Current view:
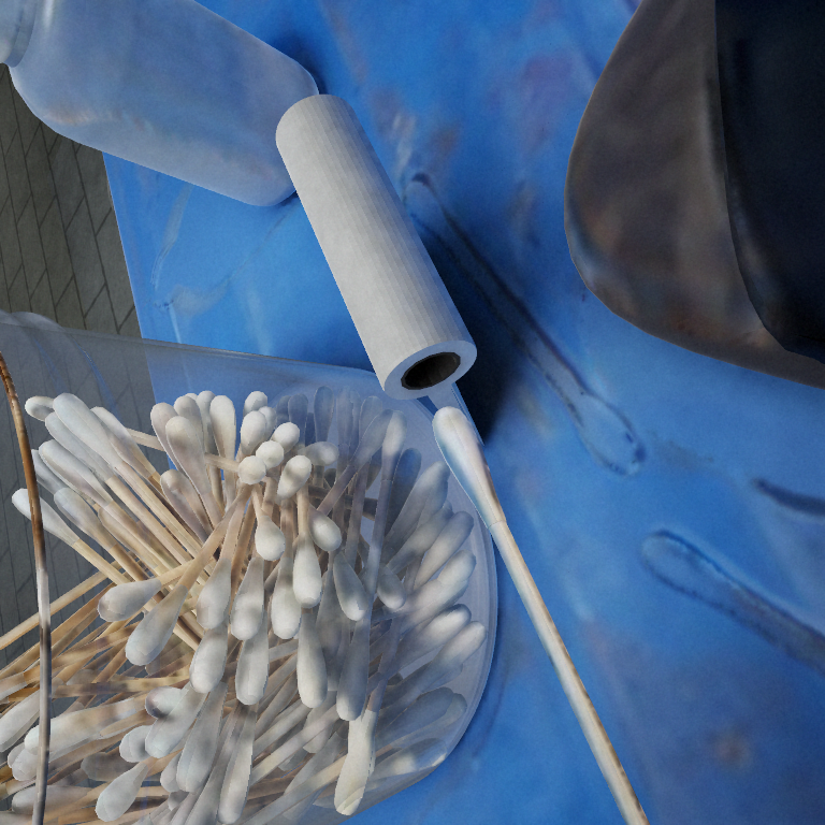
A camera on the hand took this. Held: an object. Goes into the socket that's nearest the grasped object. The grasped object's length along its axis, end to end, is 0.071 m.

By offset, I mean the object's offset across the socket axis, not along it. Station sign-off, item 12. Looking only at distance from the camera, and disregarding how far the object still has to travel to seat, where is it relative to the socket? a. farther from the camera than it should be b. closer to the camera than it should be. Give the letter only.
b

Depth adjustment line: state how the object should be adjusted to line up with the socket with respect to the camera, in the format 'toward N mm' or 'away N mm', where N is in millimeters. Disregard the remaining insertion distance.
away 4.6 mm

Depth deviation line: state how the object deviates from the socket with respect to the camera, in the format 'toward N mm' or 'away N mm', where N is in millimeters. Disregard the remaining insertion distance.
toward 4.6 mm

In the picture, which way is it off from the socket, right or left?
left
